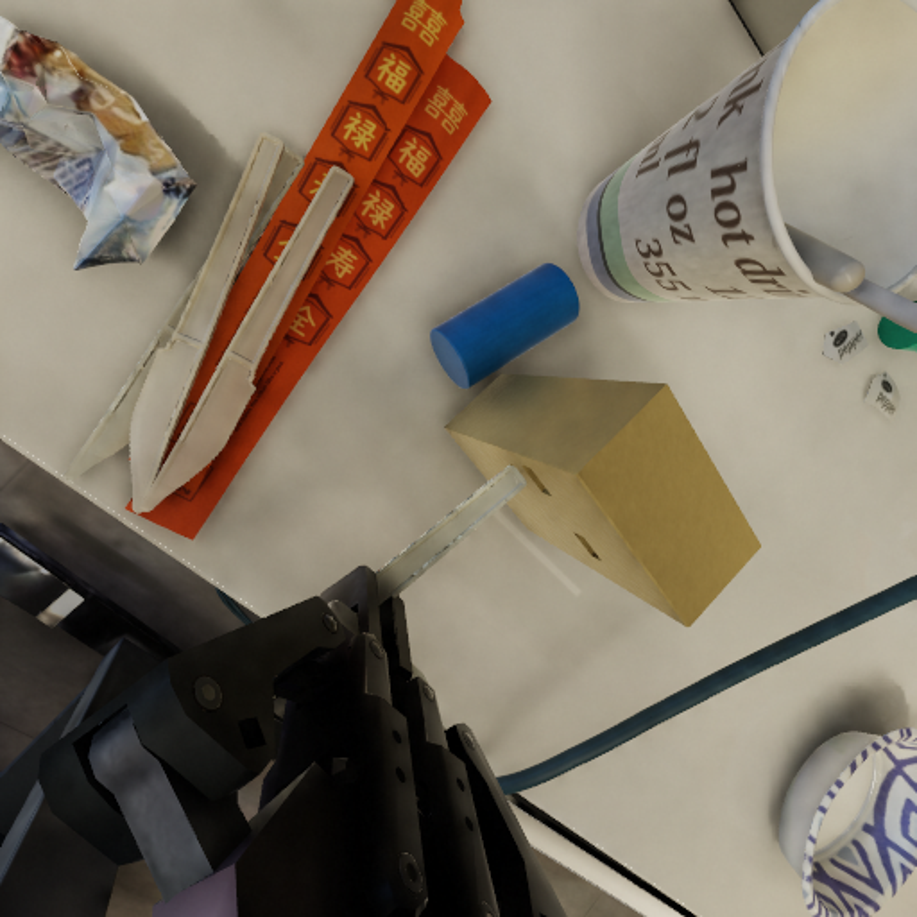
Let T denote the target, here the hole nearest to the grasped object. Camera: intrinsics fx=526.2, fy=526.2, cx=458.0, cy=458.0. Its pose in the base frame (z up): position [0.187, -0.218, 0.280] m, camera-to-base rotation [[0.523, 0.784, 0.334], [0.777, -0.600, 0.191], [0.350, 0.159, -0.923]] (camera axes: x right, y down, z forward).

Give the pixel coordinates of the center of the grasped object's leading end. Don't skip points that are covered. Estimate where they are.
(520,473)

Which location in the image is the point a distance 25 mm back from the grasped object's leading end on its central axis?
(465,518)

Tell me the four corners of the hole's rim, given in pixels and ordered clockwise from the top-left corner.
(520,463), (530,467), (552,497), (541,492)

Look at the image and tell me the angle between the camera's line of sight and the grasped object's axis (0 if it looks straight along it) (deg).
87°

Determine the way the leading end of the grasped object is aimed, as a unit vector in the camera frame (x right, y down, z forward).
[0.77, -0.64, -0.02]

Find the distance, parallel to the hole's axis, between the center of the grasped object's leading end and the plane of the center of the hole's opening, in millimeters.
2 mm

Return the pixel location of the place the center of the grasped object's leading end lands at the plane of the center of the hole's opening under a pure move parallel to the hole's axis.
(523,469)

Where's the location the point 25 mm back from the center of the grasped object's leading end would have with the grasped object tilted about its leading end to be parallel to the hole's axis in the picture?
(469,522)

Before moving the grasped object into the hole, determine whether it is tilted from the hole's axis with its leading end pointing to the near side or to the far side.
near side

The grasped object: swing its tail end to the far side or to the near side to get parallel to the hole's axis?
near side

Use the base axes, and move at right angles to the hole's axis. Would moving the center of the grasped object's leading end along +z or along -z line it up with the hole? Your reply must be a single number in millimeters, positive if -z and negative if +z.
-4

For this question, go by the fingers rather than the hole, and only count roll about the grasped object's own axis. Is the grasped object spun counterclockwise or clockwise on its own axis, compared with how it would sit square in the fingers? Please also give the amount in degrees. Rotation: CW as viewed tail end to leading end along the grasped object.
Unclear from this view: probably between 4° clockwise and 26° counterclockwise. A closer look or another angle would help.

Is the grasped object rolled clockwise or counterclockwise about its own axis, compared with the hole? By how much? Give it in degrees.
Unclear from this view: somewhere between 5° clockwise and 25° counterclockwise. I'd look again from closer, or from another side.

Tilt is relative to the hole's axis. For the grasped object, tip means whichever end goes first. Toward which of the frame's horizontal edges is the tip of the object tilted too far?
Toward the bottom edge

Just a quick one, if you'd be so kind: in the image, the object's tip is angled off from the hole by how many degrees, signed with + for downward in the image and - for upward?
+5°

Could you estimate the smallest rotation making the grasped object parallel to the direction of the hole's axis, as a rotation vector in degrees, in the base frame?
[-11, -1, 0]

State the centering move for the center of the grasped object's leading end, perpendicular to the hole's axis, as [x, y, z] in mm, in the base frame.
[4.5, 0.5, 4.0]

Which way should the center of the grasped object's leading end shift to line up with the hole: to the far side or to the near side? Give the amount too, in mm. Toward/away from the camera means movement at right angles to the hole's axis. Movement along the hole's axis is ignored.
Unclear from this view: somewhere between 7 mm to the near side and 4 mm to the far side. I'd look again from closer, or from another side.

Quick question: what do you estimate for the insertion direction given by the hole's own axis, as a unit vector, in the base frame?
[-0.10, 0.99, 0.00]
